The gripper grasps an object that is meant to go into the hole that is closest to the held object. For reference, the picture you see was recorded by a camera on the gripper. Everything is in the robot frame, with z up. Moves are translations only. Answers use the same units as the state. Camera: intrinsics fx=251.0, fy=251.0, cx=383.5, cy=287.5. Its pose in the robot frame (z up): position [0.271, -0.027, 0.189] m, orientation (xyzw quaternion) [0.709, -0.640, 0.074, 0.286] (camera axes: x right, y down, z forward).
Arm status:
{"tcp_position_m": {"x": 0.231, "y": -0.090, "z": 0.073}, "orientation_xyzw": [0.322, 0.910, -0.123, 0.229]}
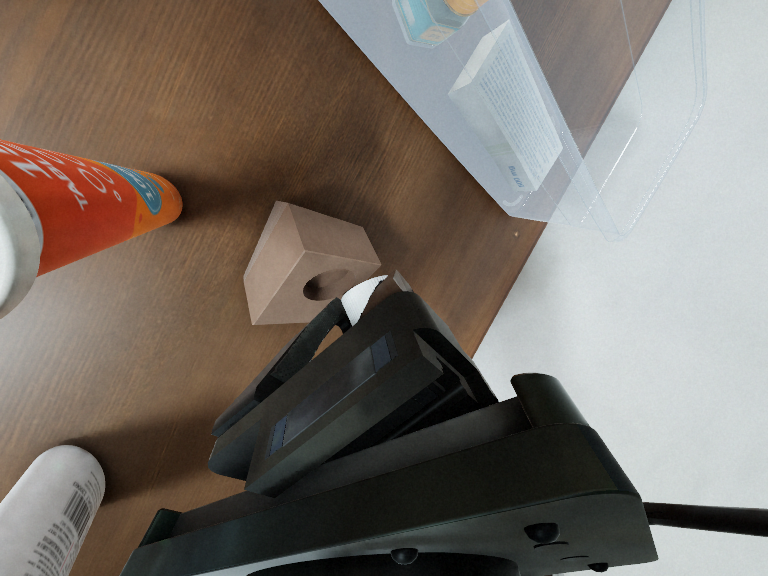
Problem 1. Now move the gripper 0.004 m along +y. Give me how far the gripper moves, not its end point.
{"x": 0.000, "y": 0.004, "z": 0.000}
